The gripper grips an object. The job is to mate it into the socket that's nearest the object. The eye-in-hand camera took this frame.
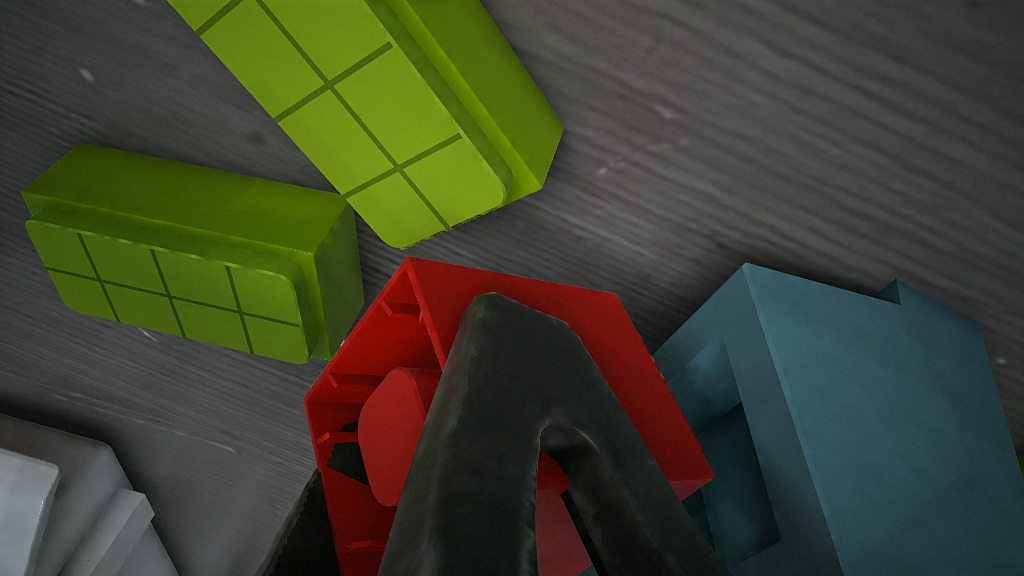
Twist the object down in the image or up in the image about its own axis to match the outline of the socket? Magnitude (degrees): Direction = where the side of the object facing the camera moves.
down, 6°

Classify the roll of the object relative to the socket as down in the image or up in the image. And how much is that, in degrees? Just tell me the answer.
up, 6°

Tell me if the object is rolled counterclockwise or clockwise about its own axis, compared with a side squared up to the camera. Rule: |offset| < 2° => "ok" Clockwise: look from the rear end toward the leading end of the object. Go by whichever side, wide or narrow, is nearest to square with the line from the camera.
counterclockwise

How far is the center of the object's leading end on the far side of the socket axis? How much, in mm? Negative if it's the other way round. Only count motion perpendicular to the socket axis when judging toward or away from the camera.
0.3

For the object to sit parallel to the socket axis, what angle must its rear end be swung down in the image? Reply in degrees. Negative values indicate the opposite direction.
-7

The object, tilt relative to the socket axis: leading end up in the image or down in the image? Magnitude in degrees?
up, 7°

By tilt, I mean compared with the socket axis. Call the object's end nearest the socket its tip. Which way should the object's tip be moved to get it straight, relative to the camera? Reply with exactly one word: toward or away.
toward

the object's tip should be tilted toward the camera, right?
yes
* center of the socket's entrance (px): (683, 474)
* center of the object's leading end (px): (615, 435)
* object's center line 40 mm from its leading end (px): (402, 436)
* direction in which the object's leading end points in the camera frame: [0.76, 0.13, 0.64]
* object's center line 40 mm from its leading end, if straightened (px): (369, 394)
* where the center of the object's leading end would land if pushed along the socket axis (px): (685, 446)
